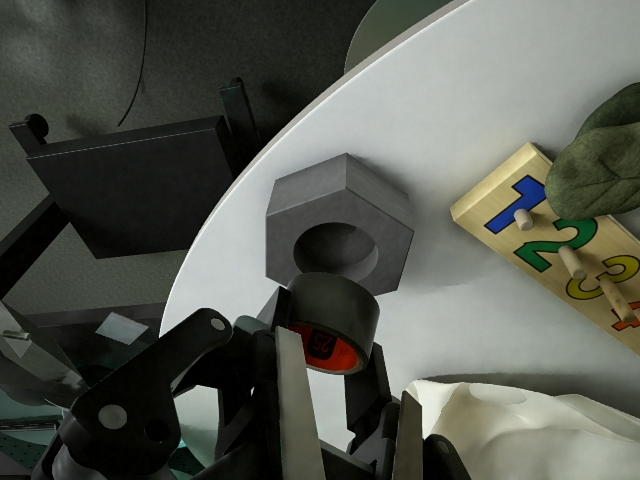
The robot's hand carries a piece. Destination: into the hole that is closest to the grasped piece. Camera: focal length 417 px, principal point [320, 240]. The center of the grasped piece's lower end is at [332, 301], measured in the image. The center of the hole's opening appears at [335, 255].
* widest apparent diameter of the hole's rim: 85 px
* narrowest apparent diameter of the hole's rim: 63 px
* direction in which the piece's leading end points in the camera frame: [0.29, -0.72, 0.63]
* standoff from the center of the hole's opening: 36 mm
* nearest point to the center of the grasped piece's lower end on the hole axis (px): [332, 305]
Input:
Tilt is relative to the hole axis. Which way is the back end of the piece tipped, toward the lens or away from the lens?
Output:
Away from the lens
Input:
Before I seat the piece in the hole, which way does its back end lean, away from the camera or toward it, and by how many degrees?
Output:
Away from the camera, by 9 degrees.
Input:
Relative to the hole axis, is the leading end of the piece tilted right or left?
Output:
right
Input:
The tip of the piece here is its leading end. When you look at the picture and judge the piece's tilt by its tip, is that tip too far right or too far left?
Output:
The tip is too far right.
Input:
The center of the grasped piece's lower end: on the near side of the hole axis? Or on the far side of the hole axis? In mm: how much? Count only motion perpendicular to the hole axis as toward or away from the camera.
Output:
near side, 3 mm
